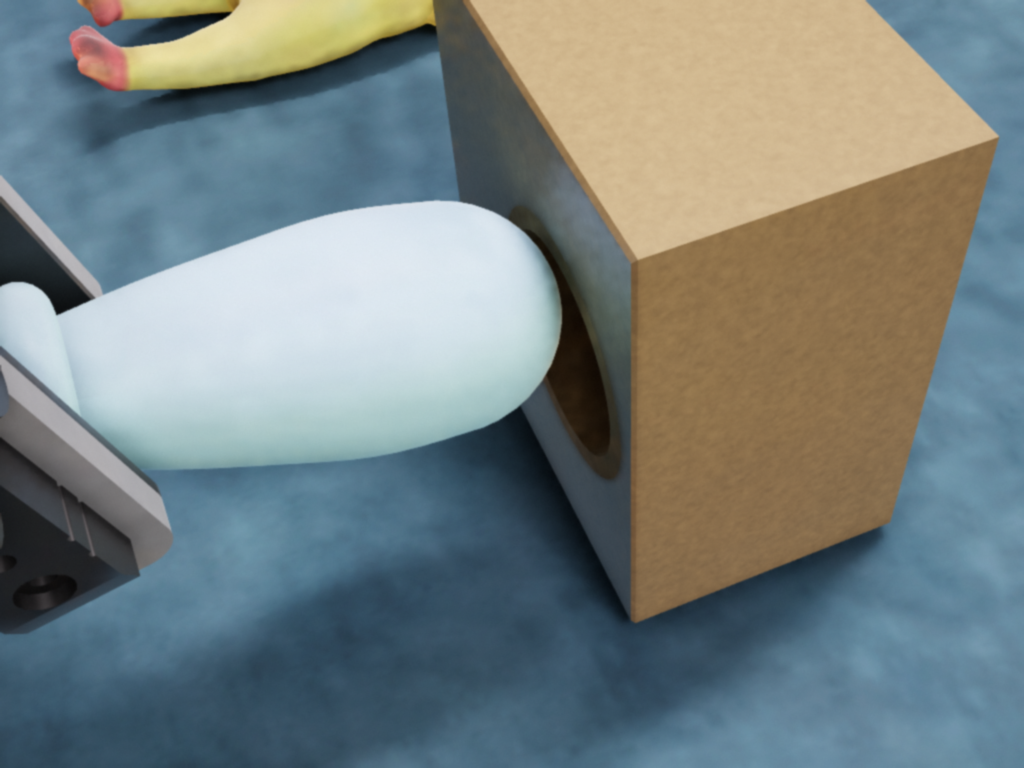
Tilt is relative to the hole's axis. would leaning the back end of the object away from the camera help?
yes
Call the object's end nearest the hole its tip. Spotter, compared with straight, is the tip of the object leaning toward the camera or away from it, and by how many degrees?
Away from the camera, 9.9°
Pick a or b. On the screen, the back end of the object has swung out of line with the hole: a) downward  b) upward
b
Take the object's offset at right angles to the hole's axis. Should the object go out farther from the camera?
Yes
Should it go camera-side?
No.
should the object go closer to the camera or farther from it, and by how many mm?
farther from the camera, 9.7 mm
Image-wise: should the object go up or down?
Down
